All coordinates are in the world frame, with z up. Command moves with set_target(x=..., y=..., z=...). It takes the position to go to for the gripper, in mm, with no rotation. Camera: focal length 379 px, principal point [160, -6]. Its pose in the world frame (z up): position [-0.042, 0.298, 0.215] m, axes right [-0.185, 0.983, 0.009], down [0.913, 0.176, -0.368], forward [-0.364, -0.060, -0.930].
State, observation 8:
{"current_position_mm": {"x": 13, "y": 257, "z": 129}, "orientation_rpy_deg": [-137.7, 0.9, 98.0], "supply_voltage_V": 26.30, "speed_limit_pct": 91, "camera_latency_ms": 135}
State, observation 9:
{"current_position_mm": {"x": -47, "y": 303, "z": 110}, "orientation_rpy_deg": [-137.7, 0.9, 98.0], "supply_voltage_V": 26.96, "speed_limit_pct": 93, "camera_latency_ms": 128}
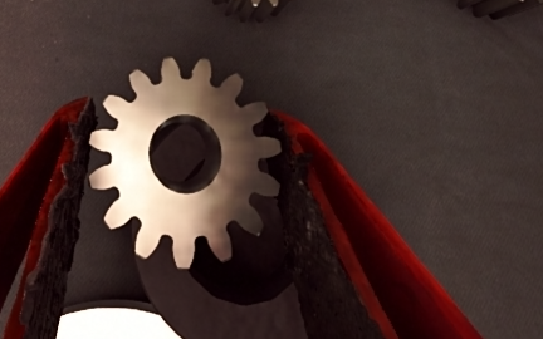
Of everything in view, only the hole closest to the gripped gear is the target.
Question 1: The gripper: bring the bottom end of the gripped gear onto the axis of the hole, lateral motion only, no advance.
set_target(x=-30, y=328, z=110)
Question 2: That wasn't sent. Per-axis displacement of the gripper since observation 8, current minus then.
{"x": -60, "y": 46, "z": -19}
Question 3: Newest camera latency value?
128 ms
